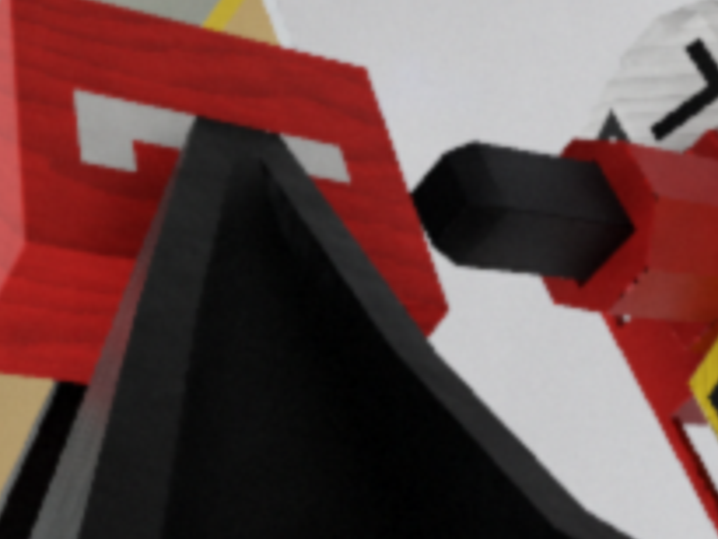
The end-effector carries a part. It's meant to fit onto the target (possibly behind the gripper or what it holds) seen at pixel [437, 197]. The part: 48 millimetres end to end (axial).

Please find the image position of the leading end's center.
(369, 230)

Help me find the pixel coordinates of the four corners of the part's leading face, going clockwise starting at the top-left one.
(367, 66), (452, 310), (370, 416), (302, 166)

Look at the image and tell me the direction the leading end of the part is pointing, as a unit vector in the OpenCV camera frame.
[0.84, 0.25, 0.48]

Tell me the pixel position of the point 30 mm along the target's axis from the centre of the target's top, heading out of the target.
(244, 169)

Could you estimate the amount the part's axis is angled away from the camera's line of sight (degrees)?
60.2°

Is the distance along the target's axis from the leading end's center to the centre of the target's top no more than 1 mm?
no

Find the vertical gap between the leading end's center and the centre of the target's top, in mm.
12 mm

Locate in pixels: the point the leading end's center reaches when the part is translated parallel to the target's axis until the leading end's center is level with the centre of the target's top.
(442, 239)

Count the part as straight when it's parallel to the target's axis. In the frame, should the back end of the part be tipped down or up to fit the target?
down

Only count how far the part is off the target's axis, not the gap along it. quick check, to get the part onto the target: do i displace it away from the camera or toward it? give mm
away from the camera, 2 mm

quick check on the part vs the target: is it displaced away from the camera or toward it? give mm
toward the camera, 2 mm

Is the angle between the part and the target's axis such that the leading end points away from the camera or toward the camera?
toward

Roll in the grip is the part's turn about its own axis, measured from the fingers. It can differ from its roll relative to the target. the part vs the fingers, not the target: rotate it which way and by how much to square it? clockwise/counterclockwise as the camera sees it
clockwise, 4.9°

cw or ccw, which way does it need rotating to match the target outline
cw

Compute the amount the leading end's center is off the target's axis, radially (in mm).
6 mm
